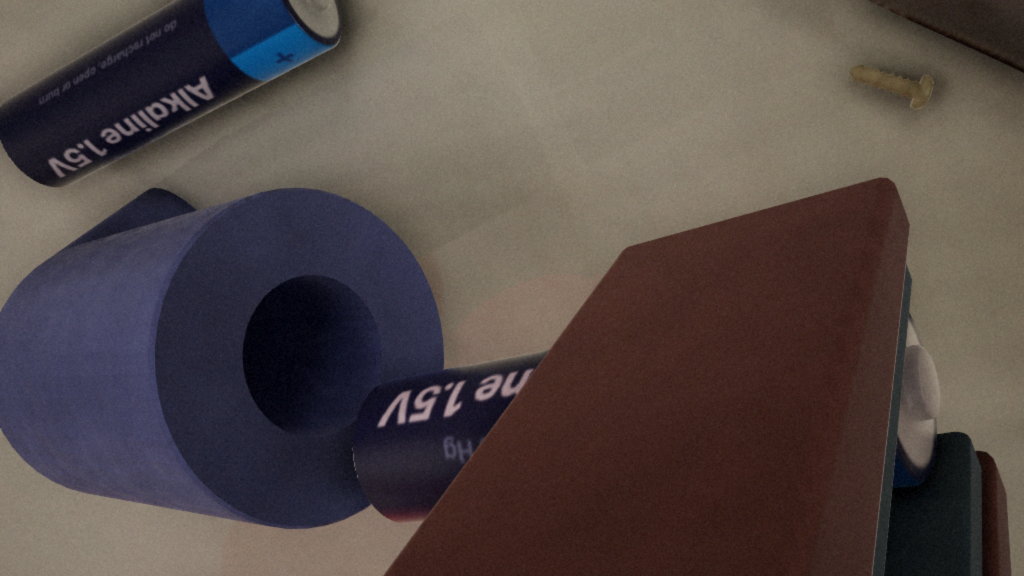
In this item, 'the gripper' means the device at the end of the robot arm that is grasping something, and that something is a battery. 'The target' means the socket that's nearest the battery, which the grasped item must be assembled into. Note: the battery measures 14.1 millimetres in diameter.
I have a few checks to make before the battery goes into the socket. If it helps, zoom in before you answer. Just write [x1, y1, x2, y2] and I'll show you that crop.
[50, 46, 580, 576]
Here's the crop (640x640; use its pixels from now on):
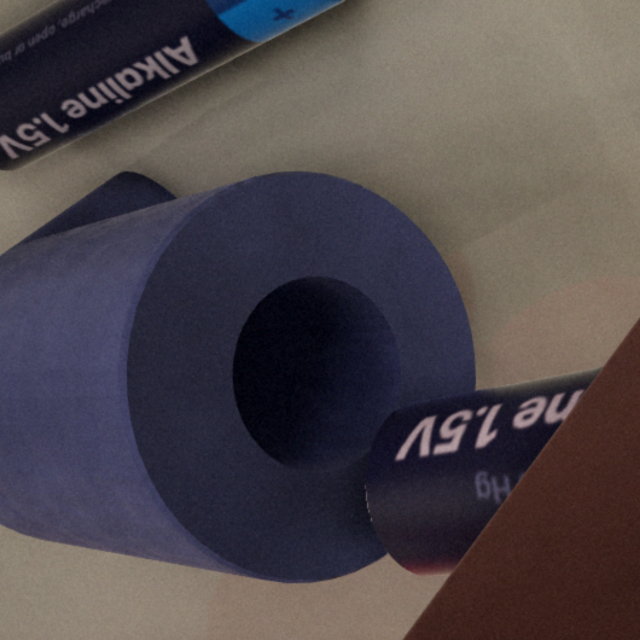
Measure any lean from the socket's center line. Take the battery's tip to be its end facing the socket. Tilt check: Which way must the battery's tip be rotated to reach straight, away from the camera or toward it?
The tip must be rotated 9° away from the camera.
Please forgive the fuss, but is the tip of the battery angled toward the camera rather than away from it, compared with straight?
Yes
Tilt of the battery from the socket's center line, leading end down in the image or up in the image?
Down
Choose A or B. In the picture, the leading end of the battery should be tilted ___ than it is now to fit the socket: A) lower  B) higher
B
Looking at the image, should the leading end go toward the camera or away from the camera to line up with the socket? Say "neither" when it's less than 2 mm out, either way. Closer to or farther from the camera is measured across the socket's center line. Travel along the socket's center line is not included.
Toward
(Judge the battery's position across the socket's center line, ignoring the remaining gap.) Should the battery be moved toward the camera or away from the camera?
toward the camera
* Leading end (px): (423, 488)
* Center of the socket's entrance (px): (321, 373)
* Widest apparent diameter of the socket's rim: 196 px
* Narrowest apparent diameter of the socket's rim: 167 px
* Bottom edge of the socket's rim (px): (318, 472)
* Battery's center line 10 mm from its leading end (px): (518, 475)
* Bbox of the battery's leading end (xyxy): [360, 403, 479, 577]
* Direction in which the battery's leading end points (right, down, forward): [-0.80, 0.19, 0.57]
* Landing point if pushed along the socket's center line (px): (367, 484)
